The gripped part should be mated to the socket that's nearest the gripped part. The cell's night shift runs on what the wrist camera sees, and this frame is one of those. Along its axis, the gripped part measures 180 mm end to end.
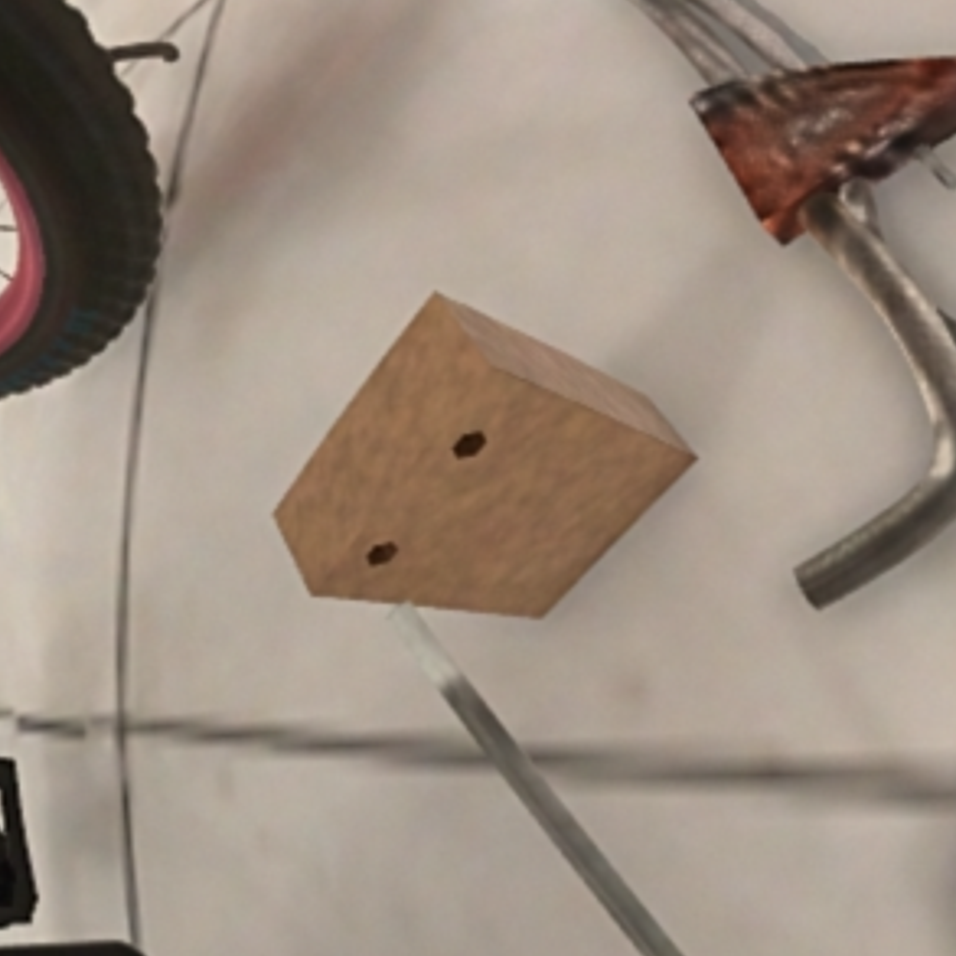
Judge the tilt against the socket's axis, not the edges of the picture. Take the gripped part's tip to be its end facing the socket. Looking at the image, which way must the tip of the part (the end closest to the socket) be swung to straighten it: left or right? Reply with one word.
right
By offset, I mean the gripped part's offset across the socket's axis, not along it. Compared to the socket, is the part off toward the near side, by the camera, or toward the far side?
Toward the near side, 8.6 mm.
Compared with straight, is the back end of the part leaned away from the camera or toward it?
Away from the camera
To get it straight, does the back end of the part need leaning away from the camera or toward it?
Toward the camera
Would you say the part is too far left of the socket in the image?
Yes
